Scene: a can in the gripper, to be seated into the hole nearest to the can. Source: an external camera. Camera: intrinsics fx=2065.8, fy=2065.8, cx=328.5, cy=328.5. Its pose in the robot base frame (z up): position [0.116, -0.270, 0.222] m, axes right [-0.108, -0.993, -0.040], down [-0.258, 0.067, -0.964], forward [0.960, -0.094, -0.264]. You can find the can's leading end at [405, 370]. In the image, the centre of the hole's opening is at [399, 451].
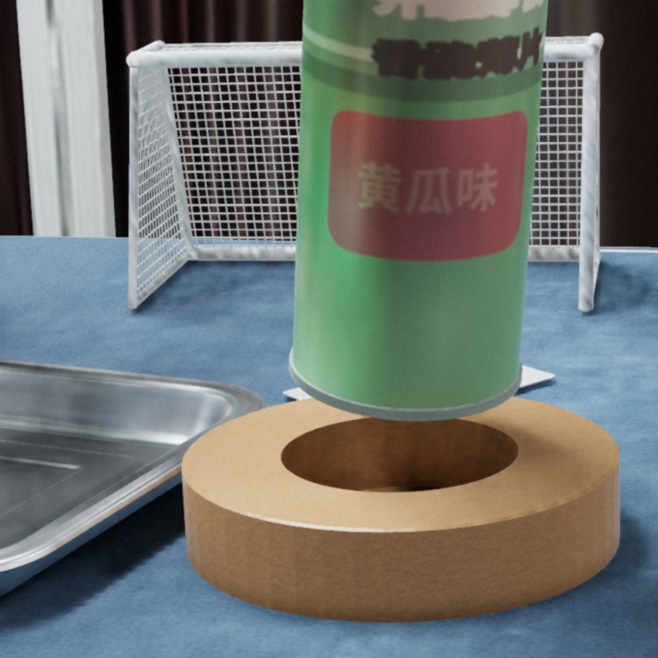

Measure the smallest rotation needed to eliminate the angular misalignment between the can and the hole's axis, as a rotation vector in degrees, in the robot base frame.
[-3, 8, 0]
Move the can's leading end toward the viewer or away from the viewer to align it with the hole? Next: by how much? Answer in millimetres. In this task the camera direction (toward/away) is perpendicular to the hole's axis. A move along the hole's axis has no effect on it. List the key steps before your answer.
Lower end at [405, 370], hole at [399, 451]
Gap along the axis ≈ 22.6 mm
Pushed straight in, it lands at [407, 443]
Its miss has a component of 8.1 px away from the viewer
Scale that way ≈ 1.08 px/mm
Offset = 8.1 / 1.08 = 7.5 mm
=> 7.5 mm toward
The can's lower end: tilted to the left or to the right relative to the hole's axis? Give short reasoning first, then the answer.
Lower end at [405, 370]
50 mm back along its center line: [413, 211]
If it were straight, that would be at [399, 204]
The difference has a component of 13.6 px to the right
At about 3.48 px/mm, that's 13.6 / 3.48 = 3.9 mm
Its upper end leans asin(3.9 / 50) = 4° that way, so its lower end points to the left
=> left
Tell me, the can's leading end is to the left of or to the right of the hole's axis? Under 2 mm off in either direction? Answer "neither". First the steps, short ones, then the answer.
Lower end at [405, 370], hole at [399, 451]
Gap along the axis ≈ 22.6 mm
Pushed straight in, it lands at [407, 443]
Its miss has a component of 8.4 px to the right
Scale that way ≈ 3.38 px/mm
Offset = 8.4 / 3.38 = 2.5 mm
=> right
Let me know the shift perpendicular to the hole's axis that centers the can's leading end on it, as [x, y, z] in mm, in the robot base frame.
[-7.1, 3.5, 0.0]
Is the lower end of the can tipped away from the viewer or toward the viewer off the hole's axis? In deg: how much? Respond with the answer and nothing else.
8 degrees away
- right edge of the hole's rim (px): [518, 448]
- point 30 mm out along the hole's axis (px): [396, 353]
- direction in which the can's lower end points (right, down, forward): [-0.04, 0.92, 0.40]
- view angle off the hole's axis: 71 degrees
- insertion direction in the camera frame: [0.04, 0.96, 0.26]
